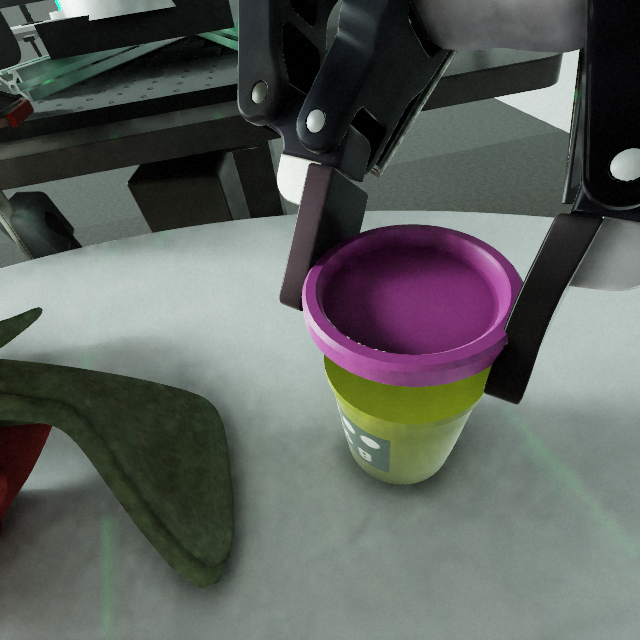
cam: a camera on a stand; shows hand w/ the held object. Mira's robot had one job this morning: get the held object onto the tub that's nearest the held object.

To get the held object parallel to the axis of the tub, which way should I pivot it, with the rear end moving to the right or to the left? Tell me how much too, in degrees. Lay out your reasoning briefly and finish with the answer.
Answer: Leading end at (406, 301)
10 mm back along its center line: (408, 268)
If it were straight, that would be at (407, 268)
The difference has a component of 0.8 px to the right
At about 4.57 px/mm, that's 0.8 / 4.57 = 0.2 mm
Its rear end leans asin(0.2 / 10) = 1° that way, so its leading end points to the left
So: 1° left
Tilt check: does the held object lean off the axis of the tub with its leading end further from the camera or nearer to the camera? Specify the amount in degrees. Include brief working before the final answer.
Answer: If it were straight, the held object would be seen about 49° from end-on
It's seen about 47° from end-on
Its rear end leans 49 - 47 = 2° nearer to the camera, so its leading end points further from the camera
So: 2° further
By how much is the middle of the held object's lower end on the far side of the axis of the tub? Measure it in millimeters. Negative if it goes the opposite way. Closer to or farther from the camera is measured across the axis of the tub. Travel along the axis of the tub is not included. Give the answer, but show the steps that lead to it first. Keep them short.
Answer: Leading end at (406, 301), tub at (405, 350)
Gap along the axis ≈ 20.4 mm
Pushed straight on, it lands at (404, 356)
Its miss has a component of 6.0 px nearer to the camera
Scale that way ≈ 2.69 px/mm
Offset = 6.0 / 2.69 = 2.2 mm
So: -2.2
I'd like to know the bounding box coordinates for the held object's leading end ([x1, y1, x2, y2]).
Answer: [304, 241, 519, 388]
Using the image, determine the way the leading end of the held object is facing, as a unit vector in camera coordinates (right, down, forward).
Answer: [0.12, 0.70, 0.71]
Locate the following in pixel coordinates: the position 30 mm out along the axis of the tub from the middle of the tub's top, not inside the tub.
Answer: (408, 263)
